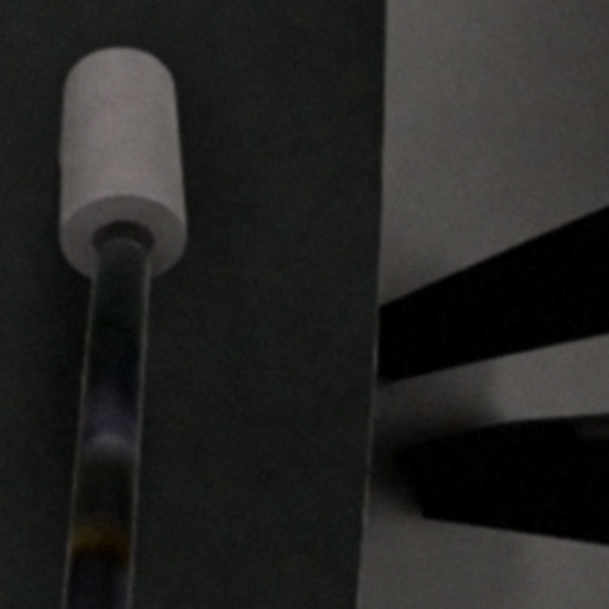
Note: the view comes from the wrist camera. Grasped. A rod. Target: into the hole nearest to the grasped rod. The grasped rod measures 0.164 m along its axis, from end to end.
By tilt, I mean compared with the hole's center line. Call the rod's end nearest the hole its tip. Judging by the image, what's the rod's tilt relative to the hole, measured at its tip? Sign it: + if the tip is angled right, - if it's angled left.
4°

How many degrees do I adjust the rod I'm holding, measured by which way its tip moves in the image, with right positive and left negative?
-4°

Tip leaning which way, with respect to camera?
Toward the camera.

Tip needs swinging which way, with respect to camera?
Away from the camera.
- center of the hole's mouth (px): [123, 240]
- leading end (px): [123, 251]
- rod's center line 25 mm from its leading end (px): [112, 389]
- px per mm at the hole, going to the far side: 4.9
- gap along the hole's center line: 1.6 mm
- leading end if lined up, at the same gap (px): [123, 248]
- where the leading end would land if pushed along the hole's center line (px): [123, 243]
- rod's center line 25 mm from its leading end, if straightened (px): [126, 383]
